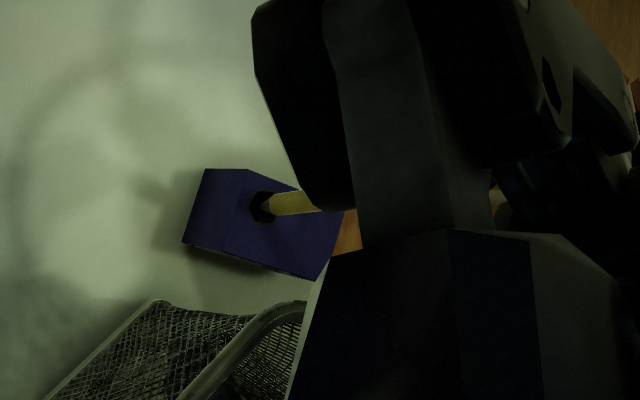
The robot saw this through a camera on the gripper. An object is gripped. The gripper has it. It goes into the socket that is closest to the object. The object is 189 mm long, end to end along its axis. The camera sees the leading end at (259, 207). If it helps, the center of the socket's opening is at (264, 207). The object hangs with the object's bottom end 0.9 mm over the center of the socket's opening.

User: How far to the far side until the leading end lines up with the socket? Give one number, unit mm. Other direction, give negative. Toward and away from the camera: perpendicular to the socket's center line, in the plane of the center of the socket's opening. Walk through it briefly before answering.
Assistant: Leading end at (259, 207), socket at (264, 207)
Gap along the axis ≈ 0.9 mm
Pushed straight in, it lands at (257, 207)
Its miss has a component of 7.0 px to the near side
Scale that way ≈ 2.41 px/mm
Offset = 7.0 / 2.41 = 2.9 mm
Answer: 2.9

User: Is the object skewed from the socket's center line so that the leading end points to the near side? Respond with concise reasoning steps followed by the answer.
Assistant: If it were straight, the object would be seen about 28° from end-on
It's seen about 36° from end-on
Its tail end leans 36 - 28 = 8° to the far side, so its leading end points to the near side
Answer: Yes

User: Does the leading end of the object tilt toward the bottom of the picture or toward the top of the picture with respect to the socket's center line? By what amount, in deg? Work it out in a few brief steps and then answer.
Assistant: Leading end at (259, 207)
20 mm back along its center line: (293, 202)
If it were straight, that would be at (286, 210)
The difference has a component of 8.0 px toward the top of the picture
At about 2.93 px/mm, that's 8.0 / 2.93 = 2.7 mm
Its tail end leans asin(2.7 / 20) = 8° that way, so its leading end points toward the bottom of the picture
Answer: Down, 8 degrees
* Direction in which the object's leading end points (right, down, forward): [-0.65, 0.08, 0.75]
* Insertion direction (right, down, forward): [-0.55, -0.04, 0.84]
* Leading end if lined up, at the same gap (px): (266, 207)
